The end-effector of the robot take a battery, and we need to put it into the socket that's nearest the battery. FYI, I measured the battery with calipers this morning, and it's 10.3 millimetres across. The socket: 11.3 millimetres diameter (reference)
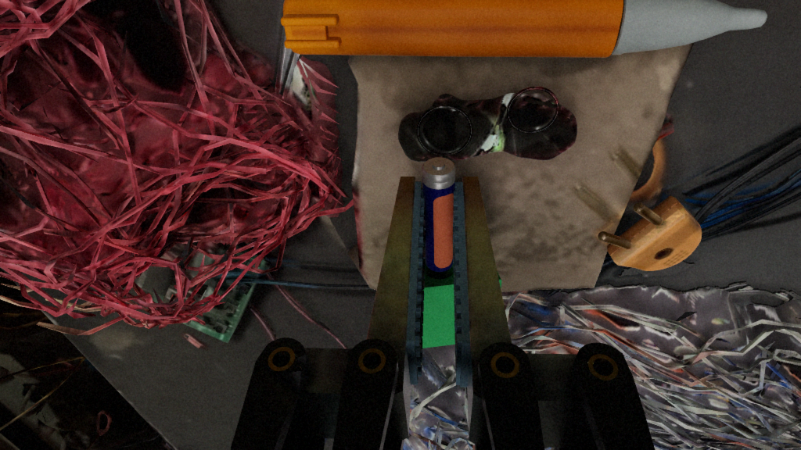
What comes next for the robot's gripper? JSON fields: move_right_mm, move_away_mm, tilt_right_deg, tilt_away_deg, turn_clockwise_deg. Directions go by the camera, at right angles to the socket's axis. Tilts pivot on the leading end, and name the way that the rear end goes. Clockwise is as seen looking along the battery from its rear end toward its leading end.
{"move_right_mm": -0.1, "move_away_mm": 2.0, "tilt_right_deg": 1, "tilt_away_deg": 9, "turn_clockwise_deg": 0}
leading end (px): (439, 262)
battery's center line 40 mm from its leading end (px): (438, 175)
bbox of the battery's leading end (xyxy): [425, 252, 453, 273]
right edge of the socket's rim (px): (454, 269)
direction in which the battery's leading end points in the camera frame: [0.06, 0.73, 0.68]
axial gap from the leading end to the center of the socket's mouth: 5 mm
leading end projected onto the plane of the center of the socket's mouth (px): (439, 272)
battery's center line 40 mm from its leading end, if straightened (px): (441, 164)
